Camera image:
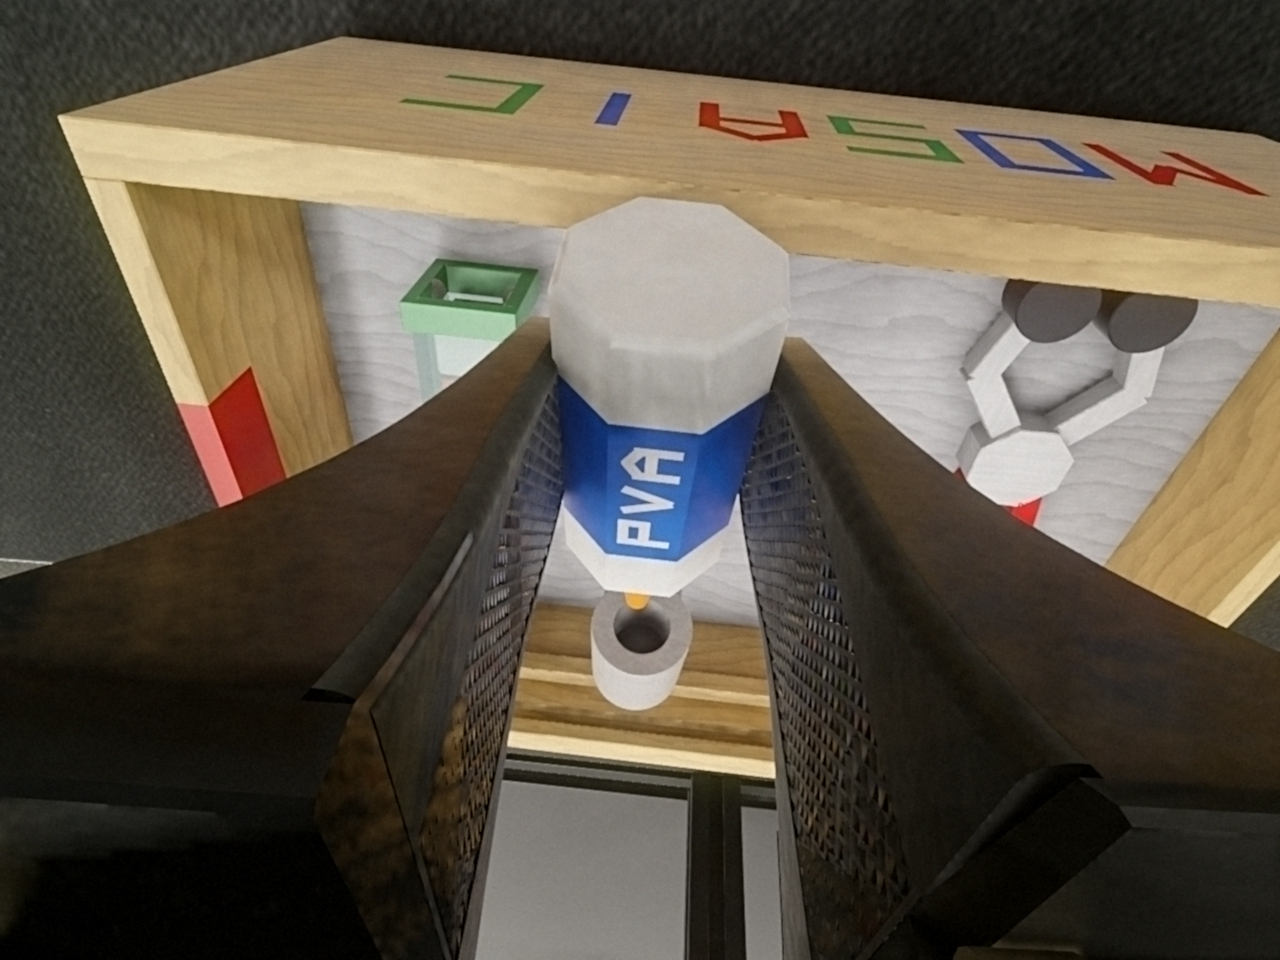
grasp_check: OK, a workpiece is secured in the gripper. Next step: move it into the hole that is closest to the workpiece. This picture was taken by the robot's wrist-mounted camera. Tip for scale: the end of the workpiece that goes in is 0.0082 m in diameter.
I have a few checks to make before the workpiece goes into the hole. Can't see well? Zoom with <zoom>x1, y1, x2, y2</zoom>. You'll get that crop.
<zoom>590, 530, 760, 700</zoom>
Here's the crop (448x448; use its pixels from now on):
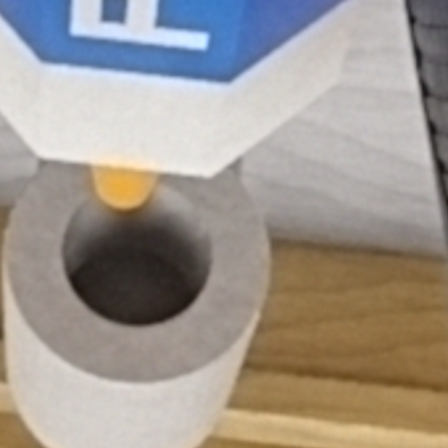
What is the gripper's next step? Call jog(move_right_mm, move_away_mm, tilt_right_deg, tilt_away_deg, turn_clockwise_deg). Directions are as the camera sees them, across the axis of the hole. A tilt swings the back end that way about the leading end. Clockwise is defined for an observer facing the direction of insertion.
jog(1.7, -1.0, 0, -4, 0)
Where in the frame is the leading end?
(123, 183)
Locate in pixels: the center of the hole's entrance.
(137, 252)
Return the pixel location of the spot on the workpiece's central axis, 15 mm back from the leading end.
(134, 85)
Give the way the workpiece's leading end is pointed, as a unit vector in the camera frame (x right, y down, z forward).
[-0.05, 0.58, 0.81]
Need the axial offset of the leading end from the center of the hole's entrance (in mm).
11.7
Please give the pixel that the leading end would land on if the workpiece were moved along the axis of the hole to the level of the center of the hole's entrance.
(117, 236)
